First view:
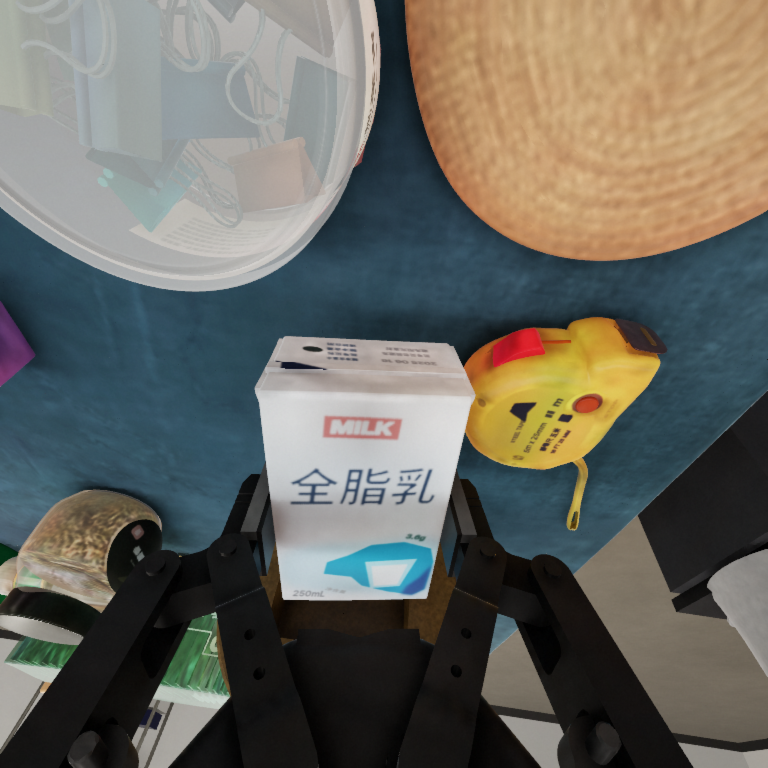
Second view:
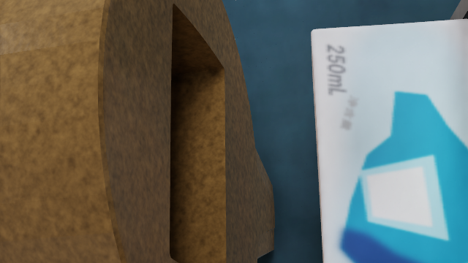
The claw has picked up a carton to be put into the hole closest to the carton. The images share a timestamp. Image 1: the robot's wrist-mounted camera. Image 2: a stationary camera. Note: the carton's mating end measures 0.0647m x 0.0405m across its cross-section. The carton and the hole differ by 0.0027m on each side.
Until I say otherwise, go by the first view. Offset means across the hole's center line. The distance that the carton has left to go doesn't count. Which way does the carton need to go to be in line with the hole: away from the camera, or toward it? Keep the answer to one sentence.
It needs to go toward the camera.
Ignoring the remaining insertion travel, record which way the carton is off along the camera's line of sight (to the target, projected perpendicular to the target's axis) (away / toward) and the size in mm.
Away, 4 mm
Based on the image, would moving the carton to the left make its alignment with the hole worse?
No
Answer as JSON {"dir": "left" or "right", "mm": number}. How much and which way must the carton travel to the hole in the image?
{"dir": "left", "mm": 7}
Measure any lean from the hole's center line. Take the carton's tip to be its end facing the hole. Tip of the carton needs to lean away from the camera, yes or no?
Yes
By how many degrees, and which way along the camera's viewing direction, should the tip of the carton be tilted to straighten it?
11° away from the camera
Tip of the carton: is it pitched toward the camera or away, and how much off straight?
Toward, 11°
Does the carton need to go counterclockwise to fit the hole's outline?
No
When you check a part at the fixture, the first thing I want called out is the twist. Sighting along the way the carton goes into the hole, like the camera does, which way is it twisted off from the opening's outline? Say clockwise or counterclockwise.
counterclockwise
